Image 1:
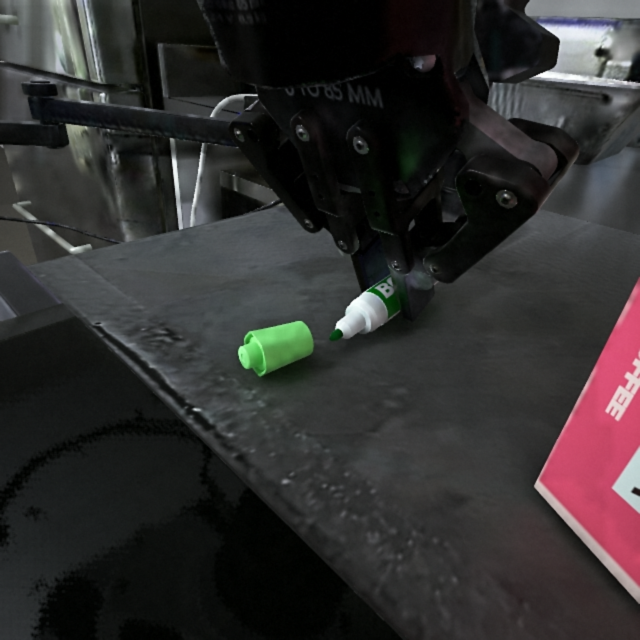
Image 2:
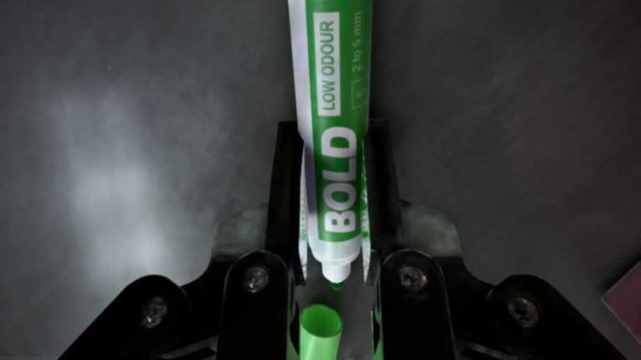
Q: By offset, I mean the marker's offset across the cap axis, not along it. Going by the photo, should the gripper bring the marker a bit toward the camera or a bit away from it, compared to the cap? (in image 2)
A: A bit toward the camera, 4 mm.
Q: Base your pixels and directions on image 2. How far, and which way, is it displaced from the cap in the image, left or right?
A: 2 mm right
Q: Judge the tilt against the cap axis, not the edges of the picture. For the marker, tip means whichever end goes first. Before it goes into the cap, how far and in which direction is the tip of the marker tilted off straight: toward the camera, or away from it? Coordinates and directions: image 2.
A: 9° away from the camera
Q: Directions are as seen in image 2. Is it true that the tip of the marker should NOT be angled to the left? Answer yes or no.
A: no
